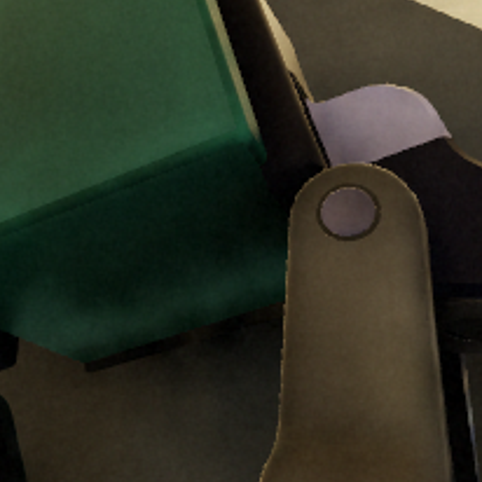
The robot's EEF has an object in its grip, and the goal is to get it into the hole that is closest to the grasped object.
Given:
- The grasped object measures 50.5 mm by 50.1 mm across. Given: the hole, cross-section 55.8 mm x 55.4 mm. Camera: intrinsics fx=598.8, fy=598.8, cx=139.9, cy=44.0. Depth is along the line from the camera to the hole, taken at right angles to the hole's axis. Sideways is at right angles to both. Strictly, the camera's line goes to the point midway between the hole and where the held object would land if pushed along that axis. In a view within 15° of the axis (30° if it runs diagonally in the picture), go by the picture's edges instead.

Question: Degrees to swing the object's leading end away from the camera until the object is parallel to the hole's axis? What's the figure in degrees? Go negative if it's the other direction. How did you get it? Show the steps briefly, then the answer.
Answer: If it were straight, the object would be seen about 33° from end-on
It's seen about 34° from end-on
Its rear end leans 34 - 33 = 1° farther from the camera, so its leading end points closer to the camera
Final answer: 1
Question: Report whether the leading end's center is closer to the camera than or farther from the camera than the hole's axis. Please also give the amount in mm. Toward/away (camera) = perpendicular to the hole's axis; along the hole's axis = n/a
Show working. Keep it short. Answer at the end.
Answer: Leading end at (181, 196), hole at (186, 200)
Gap along the axis ≈ 9.2 mm
Pushed straight in, it lands at (198, 213)
Its miss has a component of 17.7 px closer to the camera
Scale that way ≈ 4.13 px/mm
Offset = 17.7 / 4.13 = 4.3 mm
Final answer: 4.3 mm closer
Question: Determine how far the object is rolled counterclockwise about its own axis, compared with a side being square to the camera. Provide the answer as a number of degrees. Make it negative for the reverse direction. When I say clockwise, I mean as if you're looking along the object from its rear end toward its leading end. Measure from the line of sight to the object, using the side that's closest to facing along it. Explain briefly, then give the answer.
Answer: Across its leading end, its midline runs from (73, 237) to (299, 150)
Square to the camera, that would run from (91, 291) to (265, 106)
So it's rolled about 29° clockwise
Final answer: -29
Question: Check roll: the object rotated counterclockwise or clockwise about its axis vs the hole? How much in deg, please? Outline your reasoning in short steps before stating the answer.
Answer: Across its leading end, its midline runs from (73, 237) to (299, 150)
Matched to the hole, that would run from (73, 236) to (300, 152)
So it's rolled about 1° counterclockwise
Final answer: 1° counterclockwise
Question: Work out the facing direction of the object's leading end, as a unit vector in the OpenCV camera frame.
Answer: [0.45, 0.57, 0.69]
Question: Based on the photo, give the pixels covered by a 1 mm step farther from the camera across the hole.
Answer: 4.0
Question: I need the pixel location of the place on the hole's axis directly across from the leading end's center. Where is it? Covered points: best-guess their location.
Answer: (168, 183)
